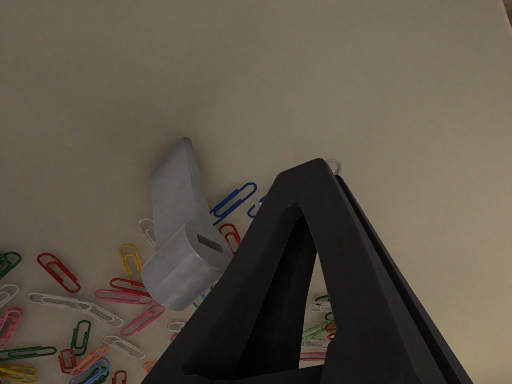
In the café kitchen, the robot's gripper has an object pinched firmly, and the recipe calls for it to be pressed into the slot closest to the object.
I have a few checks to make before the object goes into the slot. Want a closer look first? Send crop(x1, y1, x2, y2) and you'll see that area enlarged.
crop(180, 170, 300, 290)
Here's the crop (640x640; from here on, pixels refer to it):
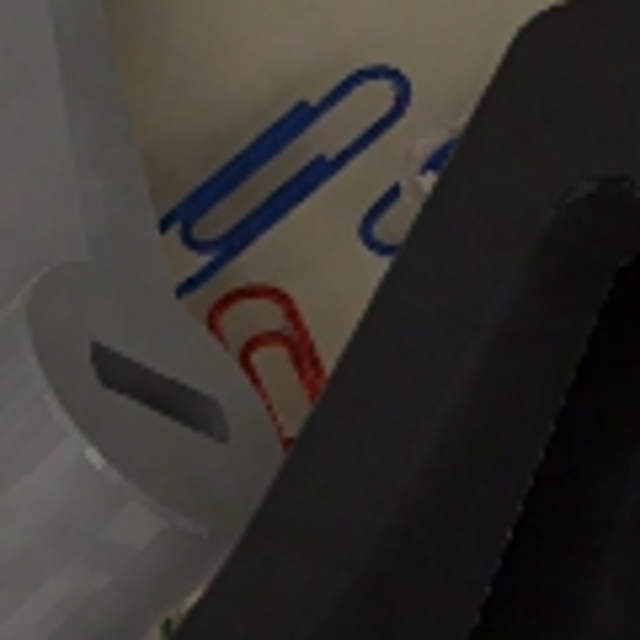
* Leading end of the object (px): (413,208)
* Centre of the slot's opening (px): (160,393)
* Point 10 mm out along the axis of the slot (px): (279,280)
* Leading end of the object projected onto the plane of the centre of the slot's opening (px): (198,410)

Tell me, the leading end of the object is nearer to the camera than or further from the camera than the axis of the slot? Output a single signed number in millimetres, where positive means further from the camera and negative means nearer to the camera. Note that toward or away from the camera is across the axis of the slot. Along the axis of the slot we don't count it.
+1.8

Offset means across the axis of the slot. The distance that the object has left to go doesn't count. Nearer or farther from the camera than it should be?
farther

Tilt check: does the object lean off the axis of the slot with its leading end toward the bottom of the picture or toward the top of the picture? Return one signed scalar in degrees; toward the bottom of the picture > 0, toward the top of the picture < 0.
-12

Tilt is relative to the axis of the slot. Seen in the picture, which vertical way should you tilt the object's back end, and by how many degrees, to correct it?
Up, 12°

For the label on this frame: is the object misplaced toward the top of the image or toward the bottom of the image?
Bottom

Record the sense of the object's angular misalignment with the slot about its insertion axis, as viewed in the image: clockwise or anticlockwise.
clockwise

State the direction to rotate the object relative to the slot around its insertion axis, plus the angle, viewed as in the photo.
counterclockwise, 8°
